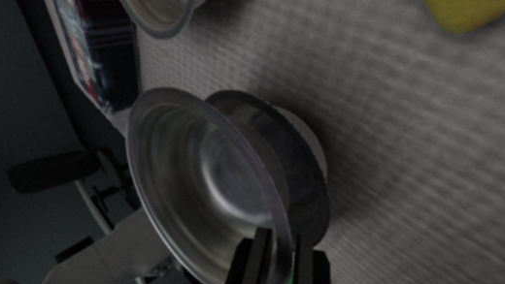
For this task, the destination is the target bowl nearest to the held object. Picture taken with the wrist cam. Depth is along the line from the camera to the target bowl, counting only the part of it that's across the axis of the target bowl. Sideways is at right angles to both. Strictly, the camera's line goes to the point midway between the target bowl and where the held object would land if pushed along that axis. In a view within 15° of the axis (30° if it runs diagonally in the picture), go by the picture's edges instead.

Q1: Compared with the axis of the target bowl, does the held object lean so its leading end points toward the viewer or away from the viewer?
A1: Away
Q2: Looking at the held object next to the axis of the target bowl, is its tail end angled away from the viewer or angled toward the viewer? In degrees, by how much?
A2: Toward, 9°
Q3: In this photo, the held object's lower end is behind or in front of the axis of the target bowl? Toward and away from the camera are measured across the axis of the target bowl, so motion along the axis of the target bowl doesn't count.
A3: In front
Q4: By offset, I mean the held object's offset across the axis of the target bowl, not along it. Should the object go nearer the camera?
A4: No
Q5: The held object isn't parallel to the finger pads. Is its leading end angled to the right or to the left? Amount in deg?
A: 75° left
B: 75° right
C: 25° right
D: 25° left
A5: C
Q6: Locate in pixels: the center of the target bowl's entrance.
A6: [248, 177]
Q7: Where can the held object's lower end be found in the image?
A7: [239, 174]
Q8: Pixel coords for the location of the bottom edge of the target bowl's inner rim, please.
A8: [293, 243]
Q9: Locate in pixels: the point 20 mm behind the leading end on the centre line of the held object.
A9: [220, 186]
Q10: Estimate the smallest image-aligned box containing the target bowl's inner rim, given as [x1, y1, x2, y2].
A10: [200, 100, 319, 243]
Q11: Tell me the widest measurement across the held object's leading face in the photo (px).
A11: 102 px
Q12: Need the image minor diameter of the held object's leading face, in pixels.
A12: 67 px
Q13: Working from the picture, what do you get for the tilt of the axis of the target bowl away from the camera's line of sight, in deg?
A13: 57°
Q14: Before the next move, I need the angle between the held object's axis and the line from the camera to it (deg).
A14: 49°
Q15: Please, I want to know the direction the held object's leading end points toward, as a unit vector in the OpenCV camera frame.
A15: [0.63, -0.36, 0.69]
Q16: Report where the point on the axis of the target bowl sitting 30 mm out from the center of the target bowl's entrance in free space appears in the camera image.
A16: [218, 197]
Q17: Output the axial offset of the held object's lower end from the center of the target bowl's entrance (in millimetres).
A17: 11.2 mm
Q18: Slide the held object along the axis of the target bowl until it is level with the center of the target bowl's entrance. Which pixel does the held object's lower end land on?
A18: [250, 167]
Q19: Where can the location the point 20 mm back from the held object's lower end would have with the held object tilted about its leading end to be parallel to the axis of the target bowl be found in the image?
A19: [218, 188]
